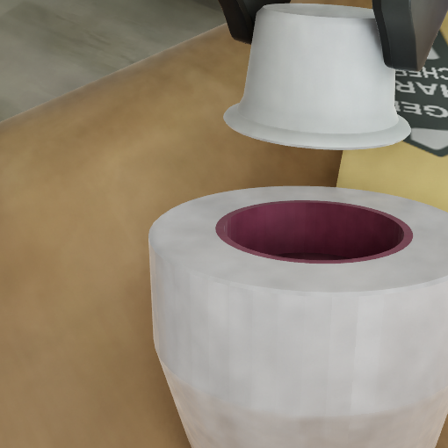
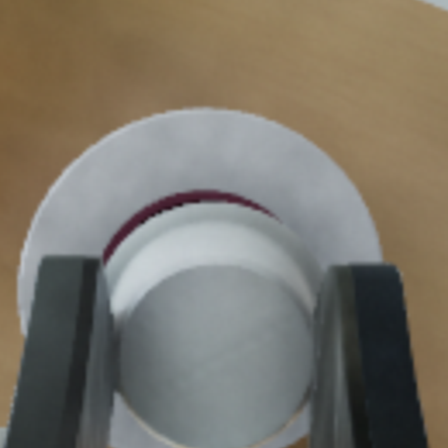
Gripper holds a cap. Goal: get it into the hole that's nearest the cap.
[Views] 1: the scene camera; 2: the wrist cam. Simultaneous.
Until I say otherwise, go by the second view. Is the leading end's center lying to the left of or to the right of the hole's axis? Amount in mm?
0 mm
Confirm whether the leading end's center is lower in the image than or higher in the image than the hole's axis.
higher
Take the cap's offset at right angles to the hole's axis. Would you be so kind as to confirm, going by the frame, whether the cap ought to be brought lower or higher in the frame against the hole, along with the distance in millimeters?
Lower, 2 mm
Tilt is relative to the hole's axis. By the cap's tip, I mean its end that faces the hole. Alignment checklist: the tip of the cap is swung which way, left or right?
right
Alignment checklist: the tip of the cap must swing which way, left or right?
left
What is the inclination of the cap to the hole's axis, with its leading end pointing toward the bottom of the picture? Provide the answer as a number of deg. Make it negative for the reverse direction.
2
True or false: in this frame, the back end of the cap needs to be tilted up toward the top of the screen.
False
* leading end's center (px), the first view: (316, 123)
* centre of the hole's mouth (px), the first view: (313, 227)
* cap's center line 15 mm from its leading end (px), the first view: (323, 49)
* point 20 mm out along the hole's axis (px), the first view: (317, 138)
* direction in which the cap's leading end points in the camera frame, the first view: [-0.05, 0.89, 0.45]
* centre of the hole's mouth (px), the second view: (203, 303)
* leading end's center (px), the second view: (212, 324)
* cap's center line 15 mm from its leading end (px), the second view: (214, 347)
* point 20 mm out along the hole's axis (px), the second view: (212, 329)
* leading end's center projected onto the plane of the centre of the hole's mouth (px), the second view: (201, 295)
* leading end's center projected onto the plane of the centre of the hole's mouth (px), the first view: (311, 230)
